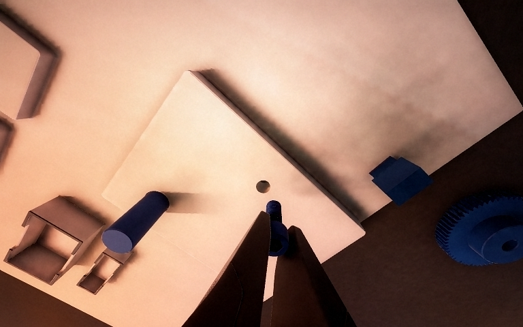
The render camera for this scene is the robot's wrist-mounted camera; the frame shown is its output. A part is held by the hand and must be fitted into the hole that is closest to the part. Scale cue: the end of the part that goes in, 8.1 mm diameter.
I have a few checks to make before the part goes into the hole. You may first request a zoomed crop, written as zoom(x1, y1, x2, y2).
zoom(210, 170, 310, 270)
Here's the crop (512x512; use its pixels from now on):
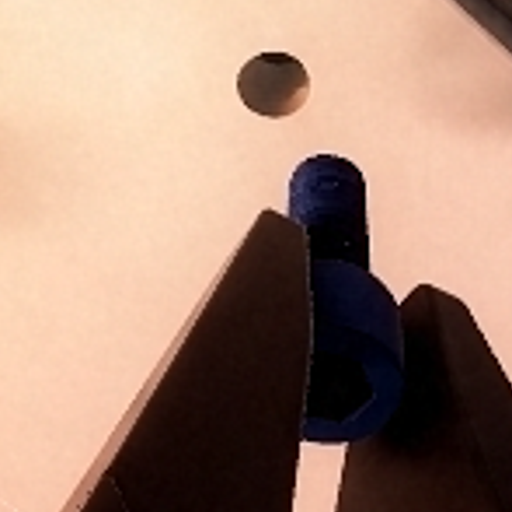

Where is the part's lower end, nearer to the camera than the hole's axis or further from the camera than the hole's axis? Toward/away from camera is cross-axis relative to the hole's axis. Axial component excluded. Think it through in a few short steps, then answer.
Leading end at x=327, y=183, hole at x=274, y=85
Gap along the axis ≈ 17.6 mm
Pushed straight in, it lands at x=325, y=100
Its miss has a component of 12.8 px further from the camera
Scale that way ≈ 7.18 px/mm
Offset = 12.8 / 7.18 = 1.8 mm
So: further
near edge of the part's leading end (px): x=328, y=150
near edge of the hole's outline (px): x=275, y=52
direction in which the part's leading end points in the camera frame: [0.06, -0.36, 0.93]
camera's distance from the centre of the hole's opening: 12.1 cm
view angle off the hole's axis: 29 degrees
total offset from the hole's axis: 6.6 mm
